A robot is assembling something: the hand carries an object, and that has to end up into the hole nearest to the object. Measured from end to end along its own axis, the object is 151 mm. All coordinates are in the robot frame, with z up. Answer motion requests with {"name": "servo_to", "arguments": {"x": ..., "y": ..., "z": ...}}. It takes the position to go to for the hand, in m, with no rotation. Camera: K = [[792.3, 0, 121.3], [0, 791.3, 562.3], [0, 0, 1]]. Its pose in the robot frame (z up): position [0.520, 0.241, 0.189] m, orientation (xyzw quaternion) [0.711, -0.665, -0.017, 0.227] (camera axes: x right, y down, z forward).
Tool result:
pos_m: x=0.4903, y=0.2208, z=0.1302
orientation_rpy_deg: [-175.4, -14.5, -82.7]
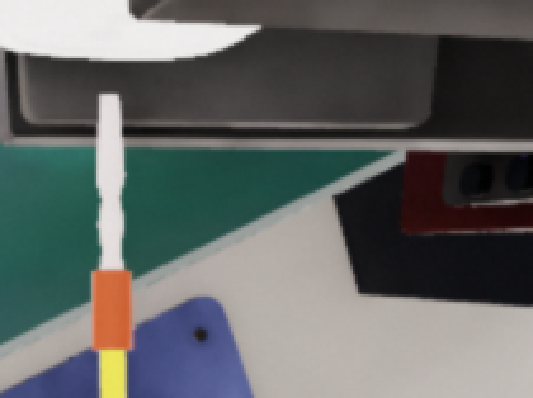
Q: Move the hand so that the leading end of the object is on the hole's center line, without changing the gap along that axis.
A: {"name": "servo_to", "arguments": {"x": 0.4903, "y": 0.2209, "z": 0.1308}}
